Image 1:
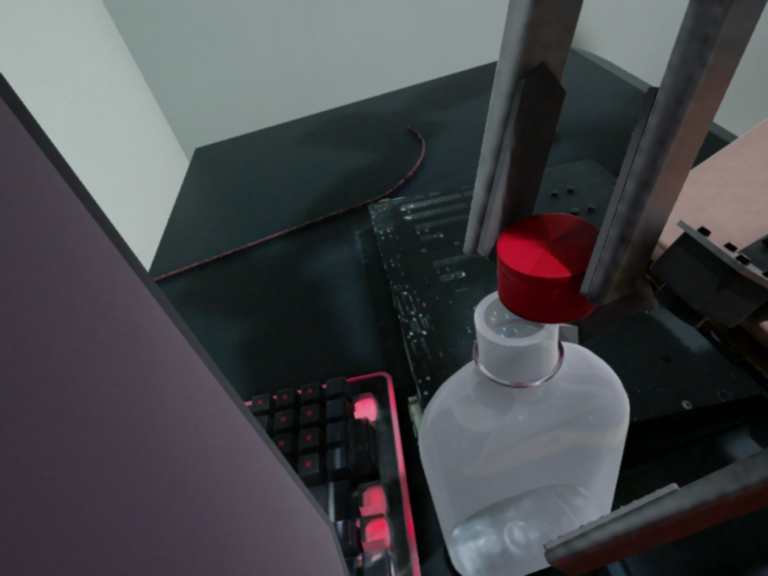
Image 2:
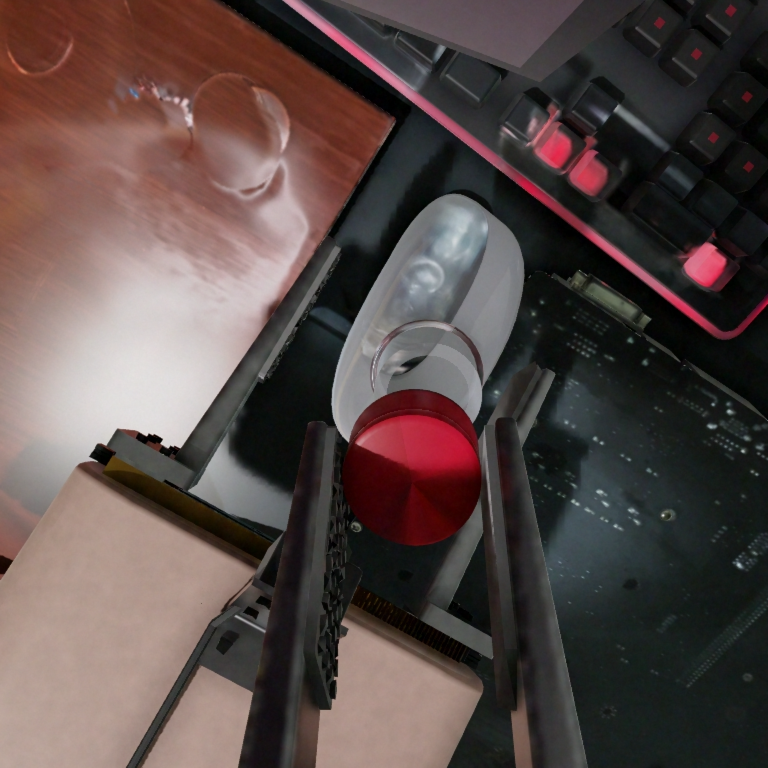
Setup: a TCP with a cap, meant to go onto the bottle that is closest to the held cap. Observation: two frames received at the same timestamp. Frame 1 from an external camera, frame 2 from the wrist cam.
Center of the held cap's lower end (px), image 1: (548, 287)
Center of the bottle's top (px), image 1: (515, 315)
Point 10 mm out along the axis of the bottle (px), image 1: (514, 291)
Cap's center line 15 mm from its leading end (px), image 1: (549, 249)
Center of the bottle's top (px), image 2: (427, 395)
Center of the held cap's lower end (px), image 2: (414, 451)
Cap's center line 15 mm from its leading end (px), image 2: (412, 477)
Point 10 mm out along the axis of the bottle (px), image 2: (428, 408)
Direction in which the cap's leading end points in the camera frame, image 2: [0.06, -0.27, 0.96]
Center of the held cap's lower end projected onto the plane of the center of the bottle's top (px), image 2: (414, 446)
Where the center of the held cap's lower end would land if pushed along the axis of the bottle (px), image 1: (548, 295)
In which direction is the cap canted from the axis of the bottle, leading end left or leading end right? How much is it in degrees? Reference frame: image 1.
Left, 1°
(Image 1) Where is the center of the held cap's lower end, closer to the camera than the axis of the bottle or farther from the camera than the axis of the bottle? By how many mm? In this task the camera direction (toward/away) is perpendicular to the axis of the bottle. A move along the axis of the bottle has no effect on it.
Farther, 8.6 mm
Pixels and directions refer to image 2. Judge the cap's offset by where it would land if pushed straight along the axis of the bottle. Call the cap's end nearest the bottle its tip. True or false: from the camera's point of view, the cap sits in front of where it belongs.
False
